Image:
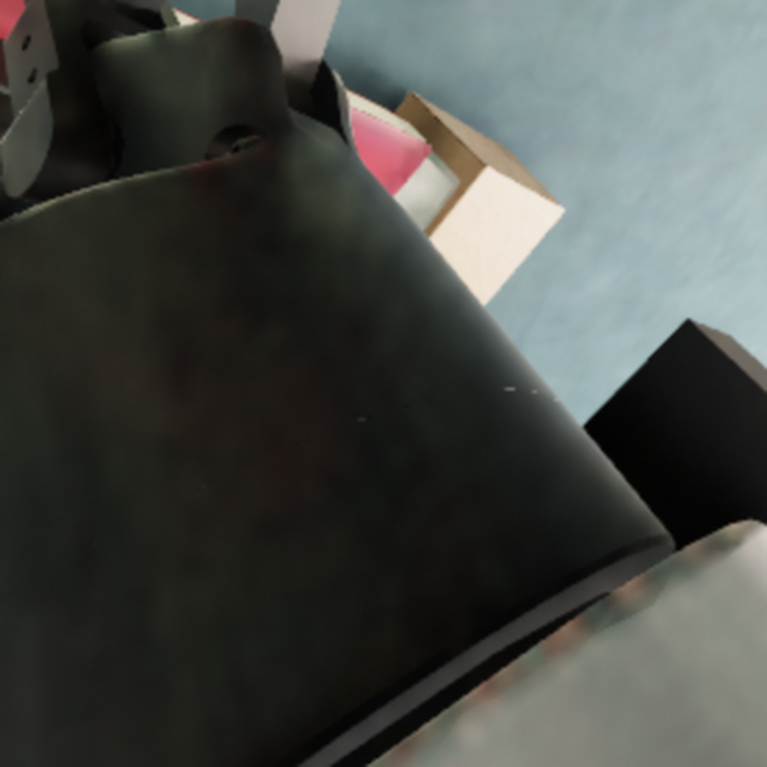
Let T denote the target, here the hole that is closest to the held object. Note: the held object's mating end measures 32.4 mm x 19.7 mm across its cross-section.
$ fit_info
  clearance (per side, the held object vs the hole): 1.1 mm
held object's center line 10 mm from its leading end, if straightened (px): (379, 157)
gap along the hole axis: 10 mm
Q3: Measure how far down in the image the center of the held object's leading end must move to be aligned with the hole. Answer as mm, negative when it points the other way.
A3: 11
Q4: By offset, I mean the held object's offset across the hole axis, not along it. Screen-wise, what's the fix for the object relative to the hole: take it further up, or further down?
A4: Take it further down on the screen.
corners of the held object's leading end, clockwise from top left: (409, 121), (434, 148), (383, 211), (361, 182)
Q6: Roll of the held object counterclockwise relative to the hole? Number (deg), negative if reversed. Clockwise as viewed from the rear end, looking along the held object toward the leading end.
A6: -1
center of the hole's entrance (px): (413, 203)
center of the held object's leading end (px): (396, 166)
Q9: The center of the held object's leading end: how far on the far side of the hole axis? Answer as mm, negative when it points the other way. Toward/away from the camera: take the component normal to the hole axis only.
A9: 8
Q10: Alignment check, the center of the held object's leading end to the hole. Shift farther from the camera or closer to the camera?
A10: closer
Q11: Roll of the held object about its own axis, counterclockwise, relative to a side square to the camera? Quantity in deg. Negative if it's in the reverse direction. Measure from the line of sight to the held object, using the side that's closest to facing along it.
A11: -19
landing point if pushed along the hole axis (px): (412, 173)
